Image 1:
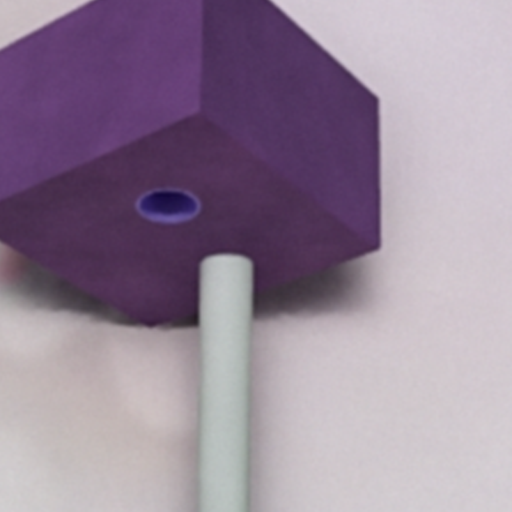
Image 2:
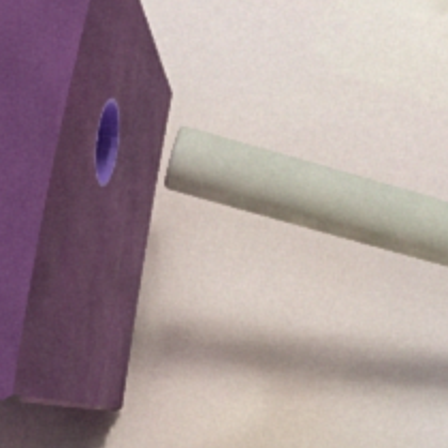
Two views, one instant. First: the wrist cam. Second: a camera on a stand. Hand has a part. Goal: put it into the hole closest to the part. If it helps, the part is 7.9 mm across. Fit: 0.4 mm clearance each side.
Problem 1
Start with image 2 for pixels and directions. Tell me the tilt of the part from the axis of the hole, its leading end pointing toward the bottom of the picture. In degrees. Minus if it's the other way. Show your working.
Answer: Leading end at (171, 156)
30 mm back along its center line: (405, 222)
If it were straight, that would be at (418, 184)
The difference has a component of 39.5 px toward the bottom of the picture
At about 8.2 px/mm, that's 39.5 / 8.2 = 4.8 mm
Its back end leans asin(4.8 / 30) = 9° that way, so its leading end points toward the top of the picture
So: -9
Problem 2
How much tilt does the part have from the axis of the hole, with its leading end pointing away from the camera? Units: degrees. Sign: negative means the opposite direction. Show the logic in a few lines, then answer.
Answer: If it were straight, the part would be seen about 80° from end-on
It's seen about 87° from end-on
Its back end leans 87 - 80 = 7° further from the camera, so its leading end points nearer to the camera
So: -7
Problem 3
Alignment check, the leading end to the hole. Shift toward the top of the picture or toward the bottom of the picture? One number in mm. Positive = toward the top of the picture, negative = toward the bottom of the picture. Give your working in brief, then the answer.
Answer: Leading end at (171, 156), hole at (107, 142)
Gap along the axis ≈ 5.1 mm
Pushed straight in, it lands at (131, 151)
Its miss has a component of 7.1 px toward the bottom of the picture
Scale that way ≈ 8.71 px/mm
Offset = 7.1 / 8.71 = 0.8 mm
So: 0.8
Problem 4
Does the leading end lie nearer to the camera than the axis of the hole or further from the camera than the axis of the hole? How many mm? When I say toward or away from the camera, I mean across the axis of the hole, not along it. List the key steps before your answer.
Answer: Image 2: leading end at (171, 156), hole at (107, 142)
Image 1: leading end at (226, 261), hole at (168, 206)
Let g be the gap along the axis, d the offset away from image 2's camera, and s the offset downward in image 2
s ≈ 0.8 mm
In image 2 it looks 7.9 mm out along the axis: 0.97 g + 0.26 d = 7.9
In image 1 it looks 9.2 mm across the axis (right is positive): 0.84 d - 0.54 s = 9.2
Solving: g = 5.1 mm, d = 11.5 mm
So: further, 11.5 mm
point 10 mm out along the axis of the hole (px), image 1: (166, 266)
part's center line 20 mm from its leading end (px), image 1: (224, 390)
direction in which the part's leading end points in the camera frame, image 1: [0.02, -0.99, 0.10]
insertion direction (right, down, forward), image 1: [0.04, -0.95, 0.29]
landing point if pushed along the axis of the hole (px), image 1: (227, 231)
